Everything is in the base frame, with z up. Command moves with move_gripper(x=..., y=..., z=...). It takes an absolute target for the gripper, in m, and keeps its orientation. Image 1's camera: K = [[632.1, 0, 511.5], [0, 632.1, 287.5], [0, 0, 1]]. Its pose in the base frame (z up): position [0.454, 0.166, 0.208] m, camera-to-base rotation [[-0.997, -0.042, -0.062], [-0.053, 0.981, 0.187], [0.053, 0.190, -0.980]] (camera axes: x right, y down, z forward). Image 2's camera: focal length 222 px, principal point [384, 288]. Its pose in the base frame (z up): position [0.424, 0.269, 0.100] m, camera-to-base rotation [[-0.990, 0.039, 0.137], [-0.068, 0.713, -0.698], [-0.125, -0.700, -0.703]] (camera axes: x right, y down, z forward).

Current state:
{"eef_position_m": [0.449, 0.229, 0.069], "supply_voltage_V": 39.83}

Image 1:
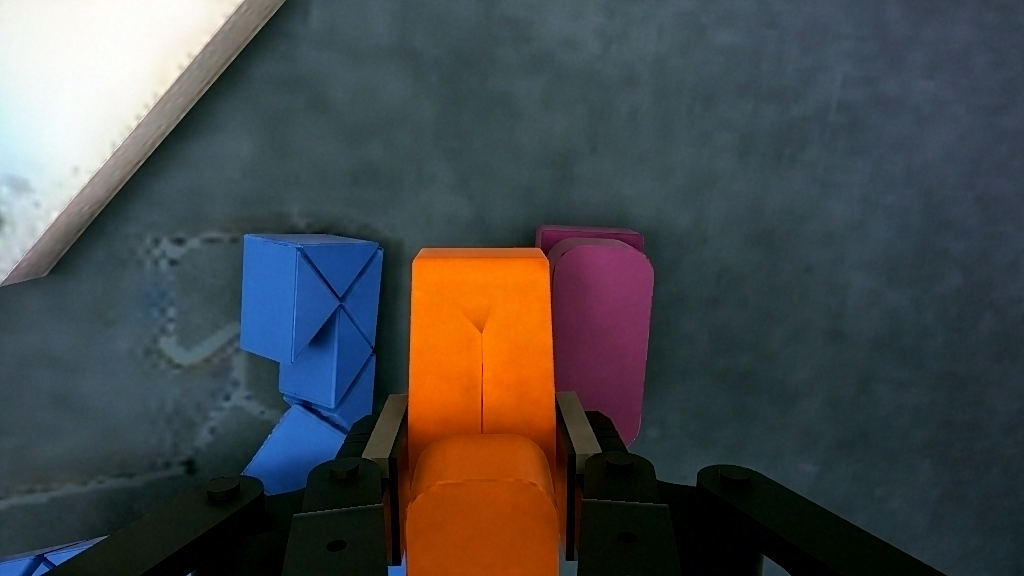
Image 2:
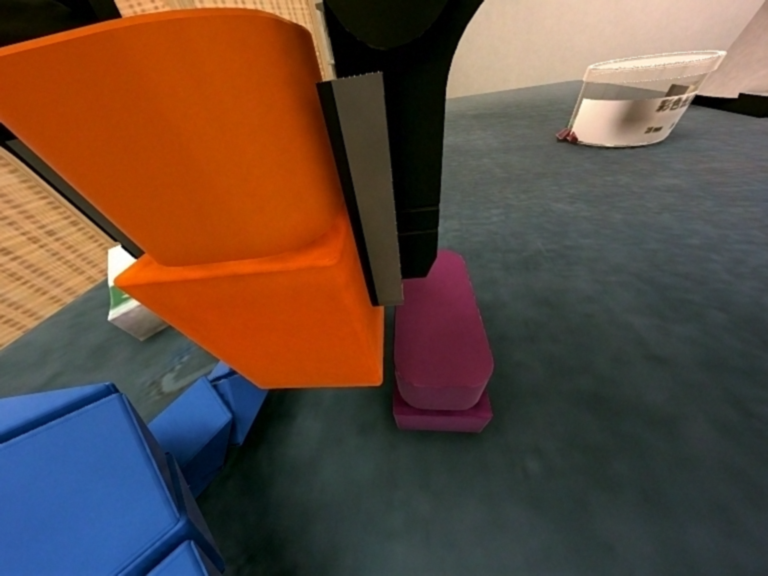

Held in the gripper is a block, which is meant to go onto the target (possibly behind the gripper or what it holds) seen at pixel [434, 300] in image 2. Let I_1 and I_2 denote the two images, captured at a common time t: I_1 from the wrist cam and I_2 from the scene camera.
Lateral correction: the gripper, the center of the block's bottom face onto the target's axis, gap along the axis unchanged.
move_gripper(x=0.417, y=0.226, z=0.069)
